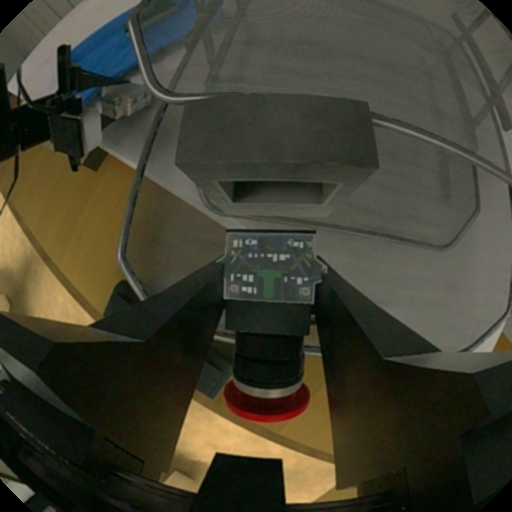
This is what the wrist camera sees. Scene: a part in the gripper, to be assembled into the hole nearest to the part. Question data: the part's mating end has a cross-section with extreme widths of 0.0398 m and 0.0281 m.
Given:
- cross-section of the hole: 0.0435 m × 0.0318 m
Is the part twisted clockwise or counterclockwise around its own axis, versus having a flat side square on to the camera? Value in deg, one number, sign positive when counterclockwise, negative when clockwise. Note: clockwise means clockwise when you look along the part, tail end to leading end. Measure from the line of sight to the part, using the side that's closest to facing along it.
6

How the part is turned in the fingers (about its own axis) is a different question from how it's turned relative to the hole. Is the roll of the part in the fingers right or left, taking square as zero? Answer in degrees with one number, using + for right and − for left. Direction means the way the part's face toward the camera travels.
-6

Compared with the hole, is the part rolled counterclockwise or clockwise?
Counterclockwise
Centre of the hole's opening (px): x=277, y=193
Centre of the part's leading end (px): x=274, y=234
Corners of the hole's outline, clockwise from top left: x=217, y=181, x=338, y=183, x=322, y=204, x=232, y=202
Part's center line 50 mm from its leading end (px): x=269, y=354
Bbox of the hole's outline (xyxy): [217, 181, 338, 204]
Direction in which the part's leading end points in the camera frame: [0.04, -1.00, 0.03]
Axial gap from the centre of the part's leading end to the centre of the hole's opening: 17 mm
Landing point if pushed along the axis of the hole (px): x=274, y=193
